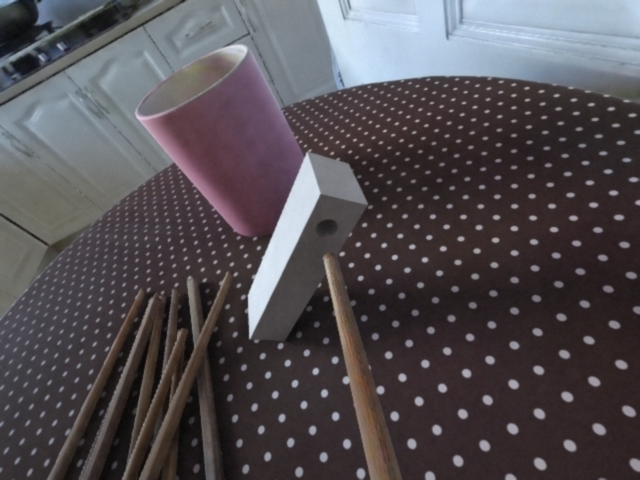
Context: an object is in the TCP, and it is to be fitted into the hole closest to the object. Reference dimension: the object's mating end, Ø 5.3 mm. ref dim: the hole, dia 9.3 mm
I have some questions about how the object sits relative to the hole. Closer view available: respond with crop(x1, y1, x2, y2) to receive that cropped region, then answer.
crop(250, 180, 390, 320)
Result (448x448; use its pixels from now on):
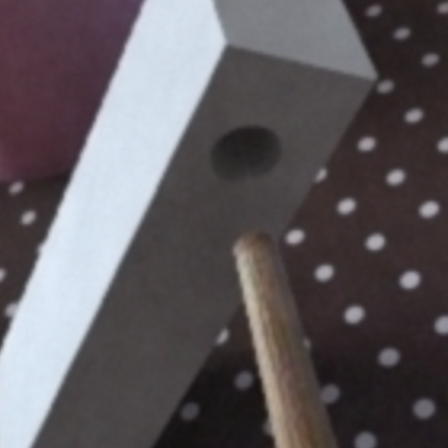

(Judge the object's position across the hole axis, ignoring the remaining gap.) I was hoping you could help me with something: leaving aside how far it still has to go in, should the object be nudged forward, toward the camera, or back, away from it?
back

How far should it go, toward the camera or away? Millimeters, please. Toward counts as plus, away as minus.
-1.8 mm

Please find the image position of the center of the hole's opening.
(246, 154)

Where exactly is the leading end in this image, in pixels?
(254, 243)

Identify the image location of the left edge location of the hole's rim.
(210, 165)

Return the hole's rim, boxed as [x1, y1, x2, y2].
[209, 125, 282, 181]

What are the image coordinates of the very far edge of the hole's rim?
(253, 179)

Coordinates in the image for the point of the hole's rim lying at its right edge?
(281, 143)

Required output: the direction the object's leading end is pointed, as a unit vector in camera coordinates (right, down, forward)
[-0.17, -0.69, 0.71]

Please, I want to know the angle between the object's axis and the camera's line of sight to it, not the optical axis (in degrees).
48°

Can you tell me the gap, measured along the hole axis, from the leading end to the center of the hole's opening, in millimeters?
16.3 mm

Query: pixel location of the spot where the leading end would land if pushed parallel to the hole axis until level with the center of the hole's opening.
(227, 149)

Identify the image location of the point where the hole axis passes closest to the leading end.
(274, 248)
